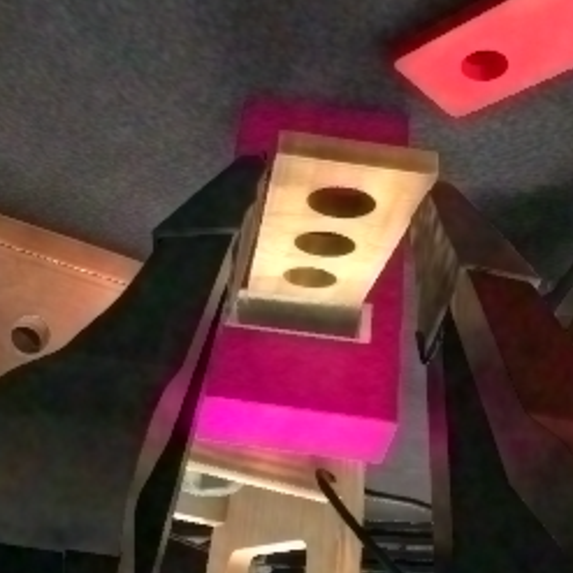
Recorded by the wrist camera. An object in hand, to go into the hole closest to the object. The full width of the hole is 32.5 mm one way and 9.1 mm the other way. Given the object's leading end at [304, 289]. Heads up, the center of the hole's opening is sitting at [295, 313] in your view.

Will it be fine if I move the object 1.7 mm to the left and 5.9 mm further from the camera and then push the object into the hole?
No. That move goes the wrong way. Swing the object's tail end 6 degrees to the left and 5 degrees further from the camera, pivoting on its leading end. Roll it 2 degrees clockwise, as seen from its tail end. Shift the object 1.7 mm to the left and 5.9 mm nearer to the camera. Then push it straight in.
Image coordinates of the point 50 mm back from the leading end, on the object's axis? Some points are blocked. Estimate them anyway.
[339, 200]
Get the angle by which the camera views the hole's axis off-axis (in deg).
23 degrees
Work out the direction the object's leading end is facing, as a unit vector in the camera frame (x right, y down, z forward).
[-0.12, 0.52, 0.85]
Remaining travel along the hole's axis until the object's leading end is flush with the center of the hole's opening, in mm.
1.9 mm
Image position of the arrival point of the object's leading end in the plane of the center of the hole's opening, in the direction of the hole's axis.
[304, 292]
